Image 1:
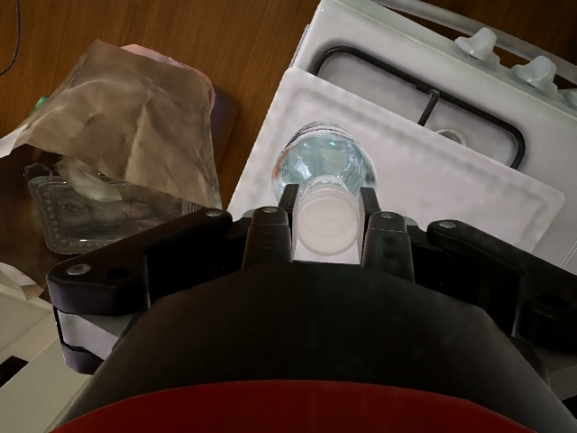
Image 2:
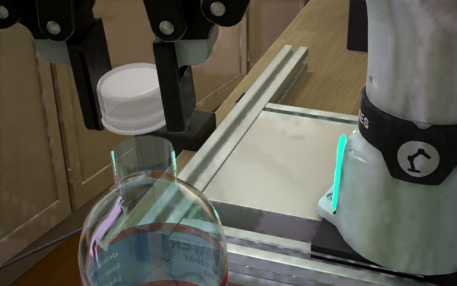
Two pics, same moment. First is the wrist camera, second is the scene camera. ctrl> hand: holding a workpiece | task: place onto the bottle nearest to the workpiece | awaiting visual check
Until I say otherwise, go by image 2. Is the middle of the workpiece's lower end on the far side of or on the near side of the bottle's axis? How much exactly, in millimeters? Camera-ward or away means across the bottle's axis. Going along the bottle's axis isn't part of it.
Near side, 0.1 mm

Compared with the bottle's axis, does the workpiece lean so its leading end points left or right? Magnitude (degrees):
Right, 5 deg

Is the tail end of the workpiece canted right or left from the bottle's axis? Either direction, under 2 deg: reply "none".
Left

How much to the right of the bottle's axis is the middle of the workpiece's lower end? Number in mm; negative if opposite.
0.2

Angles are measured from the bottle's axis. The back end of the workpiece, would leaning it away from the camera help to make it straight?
Yes

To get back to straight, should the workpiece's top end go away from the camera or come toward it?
Away
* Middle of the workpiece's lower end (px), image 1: [328, 214]
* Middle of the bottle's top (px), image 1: [326, 205]
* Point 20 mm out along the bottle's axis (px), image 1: [328, 217]
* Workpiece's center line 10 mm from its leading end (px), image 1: [327, 223]
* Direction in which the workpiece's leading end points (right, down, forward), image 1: [0.11, -0.36, 0.93]
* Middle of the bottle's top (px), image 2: [142, 150]
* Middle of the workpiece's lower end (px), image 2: [139, 113]
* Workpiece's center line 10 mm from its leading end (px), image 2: [134, 91]
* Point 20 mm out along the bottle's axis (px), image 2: [137, 104]
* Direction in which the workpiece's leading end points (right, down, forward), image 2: [0.10, 0.81, 0.58]
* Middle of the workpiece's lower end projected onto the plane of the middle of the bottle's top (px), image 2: [143, 150]
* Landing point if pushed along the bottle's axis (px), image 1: [327, 206]
